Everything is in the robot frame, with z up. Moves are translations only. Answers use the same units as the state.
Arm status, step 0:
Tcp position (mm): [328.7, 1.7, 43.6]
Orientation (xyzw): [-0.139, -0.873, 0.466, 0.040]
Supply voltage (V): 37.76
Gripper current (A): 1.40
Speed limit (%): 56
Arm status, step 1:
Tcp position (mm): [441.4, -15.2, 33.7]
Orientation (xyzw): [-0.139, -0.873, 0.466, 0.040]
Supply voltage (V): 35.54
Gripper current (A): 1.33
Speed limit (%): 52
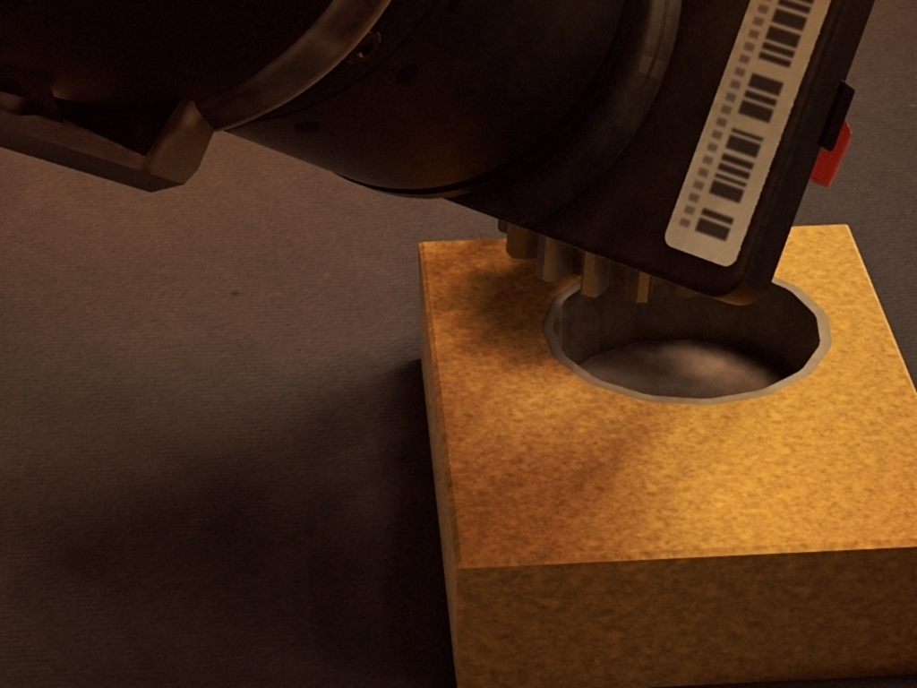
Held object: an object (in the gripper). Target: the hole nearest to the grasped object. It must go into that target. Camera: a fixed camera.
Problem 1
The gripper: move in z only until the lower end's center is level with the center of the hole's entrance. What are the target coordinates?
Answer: [441.4, -15.2, 22.8]
